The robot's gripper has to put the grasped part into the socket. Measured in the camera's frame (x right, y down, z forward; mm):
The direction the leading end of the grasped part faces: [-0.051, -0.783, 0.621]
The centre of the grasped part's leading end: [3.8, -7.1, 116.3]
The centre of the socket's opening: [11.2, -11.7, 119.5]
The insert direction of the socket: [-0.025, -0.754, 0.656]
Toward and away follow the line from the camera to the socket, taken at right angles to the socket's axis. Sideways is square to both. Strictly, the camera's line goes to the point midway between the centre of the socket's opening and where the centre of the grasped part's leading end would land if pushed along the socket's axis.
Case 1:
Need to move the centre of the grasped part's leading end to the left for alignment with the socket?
no
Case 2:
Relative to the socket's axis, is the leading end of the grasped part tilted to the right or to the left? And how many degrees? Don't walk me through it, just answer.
left, 1°
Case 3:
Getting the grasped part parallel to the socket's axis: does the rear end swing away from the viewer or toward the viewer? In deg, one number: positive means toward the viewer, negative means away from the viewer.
3
